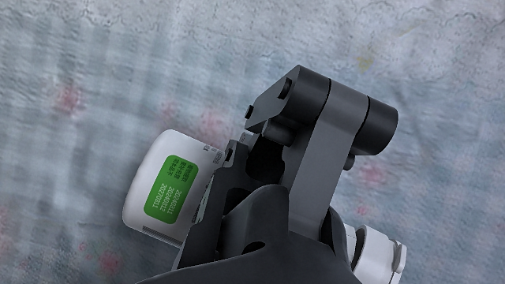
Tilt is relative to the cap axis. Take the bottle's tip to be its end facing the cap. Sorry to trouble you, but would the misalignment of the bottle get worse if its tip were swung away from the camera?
Yes
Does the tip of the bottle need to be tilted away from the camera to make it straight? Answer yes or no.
no
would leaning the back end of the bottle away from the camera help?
yes
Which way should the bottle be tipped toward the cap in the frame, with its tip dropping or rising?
dropping
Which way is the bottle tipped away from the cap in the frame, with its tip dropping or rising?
rising
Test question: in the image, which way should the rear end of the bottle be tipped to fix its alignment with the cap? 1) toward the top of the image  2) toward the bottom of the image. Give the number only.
1
